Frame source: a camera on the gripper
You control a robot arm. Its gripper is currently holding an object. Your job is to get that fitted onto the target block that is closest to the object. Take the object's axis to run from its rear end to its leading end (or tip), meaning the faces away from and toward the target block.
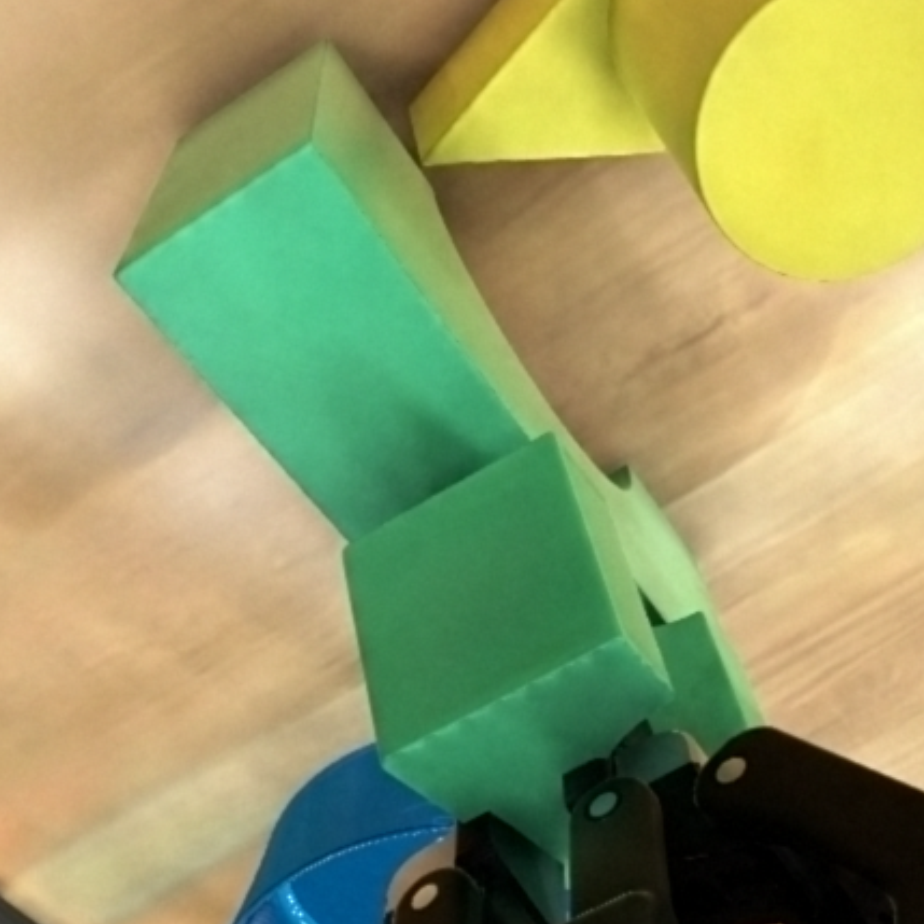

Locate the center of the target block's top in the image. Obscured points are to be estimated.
[493, 560]
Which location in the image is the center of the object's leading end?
[558, 607]
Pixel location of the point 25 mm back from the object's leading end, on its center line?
[595, 731]
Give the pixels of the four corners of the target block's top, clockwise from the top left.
[107, 277], [309, 139], [776, 767], [620, 851]
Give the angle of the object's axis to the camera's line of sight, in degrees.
53°
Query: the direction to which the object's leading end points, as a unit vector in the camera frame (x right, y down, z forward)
[-0.25, -0.72, 0.65]
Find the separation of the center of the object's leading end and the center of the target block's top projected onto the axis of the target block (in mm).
14 mm
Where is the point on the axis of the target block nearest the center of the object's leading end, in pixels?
[499, 604]
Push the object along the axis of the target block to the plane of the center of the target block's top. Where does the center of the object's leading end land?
[549, 563]
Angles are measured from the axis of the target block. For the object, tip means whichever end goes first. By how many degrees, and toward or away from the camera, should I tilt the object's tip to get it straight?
17 degrees, away from the camera.
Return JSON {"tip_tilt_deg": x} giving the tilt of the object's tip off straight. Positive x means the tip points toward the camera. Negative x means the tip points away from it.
{"tip_tilt_deg": 17}
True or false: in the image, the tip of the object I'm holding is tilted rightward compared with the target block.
False
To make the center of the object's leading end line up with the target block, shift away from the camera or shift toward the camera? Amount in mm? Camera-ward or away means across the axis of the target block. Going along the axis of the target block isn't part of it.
toward, 3 mm
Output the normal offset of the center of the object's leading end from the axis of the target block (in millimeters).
10 mm
